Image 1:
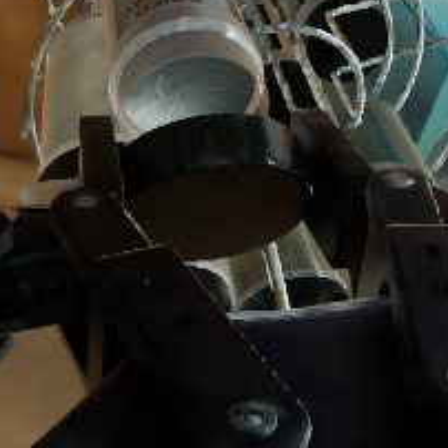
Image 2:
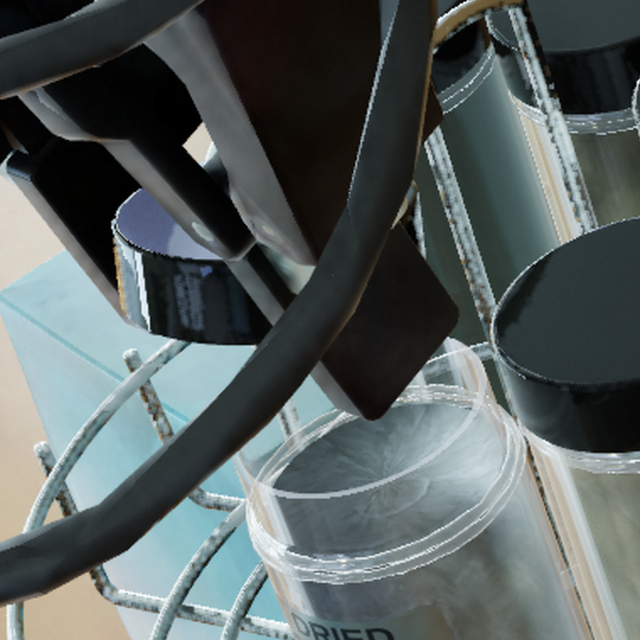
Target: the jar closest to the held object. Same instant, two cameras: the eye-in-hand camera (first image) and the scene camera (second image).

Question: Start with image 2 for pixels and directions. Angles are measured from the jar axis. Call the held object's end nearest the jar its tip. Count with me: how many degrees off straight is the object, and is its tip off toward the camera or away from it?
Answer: 8.9 degrees, toward the camera.
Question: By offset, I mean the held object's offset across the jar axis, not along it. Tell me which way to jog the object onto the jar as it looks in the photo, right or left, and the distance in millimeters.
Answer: Right, 4.8 millimeters
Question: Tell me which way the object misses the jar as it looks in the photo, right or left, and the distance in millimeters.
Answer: Left, 4.8 millimeters
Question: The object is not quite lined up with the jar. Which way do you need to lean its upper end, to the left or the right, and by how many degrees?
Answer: To the left, 13.3°
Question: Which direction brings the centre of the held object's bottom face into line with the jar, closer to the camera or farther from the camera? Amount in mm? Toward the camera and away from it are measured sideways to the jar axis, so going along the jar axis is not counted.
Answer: 5.4 mm farther
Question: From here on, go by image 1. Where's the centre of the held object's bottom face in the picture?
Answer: [206, 170]
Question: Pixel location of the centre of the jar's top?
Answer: [195, 116]
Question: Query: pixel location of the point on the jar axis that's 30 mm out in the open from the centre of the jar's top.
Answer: [212, 195]
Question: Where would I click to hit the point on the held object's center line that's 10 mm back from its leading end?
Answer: [211, 209]
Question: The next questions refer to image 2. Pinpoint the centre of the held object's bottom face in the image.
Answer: [273, 285]
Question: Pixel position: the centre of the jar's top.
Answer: [357, 412]
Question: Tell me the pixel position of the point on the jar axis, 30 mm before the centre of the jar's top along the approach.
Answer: [296, 250]
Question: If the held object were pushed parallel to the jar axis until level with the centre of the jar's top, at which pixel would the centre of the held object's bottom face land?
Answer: [334, 442]
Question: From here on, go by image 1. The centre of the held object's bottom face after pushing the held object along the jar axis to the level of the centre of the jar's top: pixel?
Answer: [188, 95]
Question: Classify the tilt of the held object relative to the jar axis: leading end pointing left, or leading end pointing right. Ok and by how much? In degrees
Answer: 3.5 deg right
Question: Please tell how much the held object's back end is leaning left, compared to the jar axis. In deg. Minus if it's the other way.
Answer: 3.5
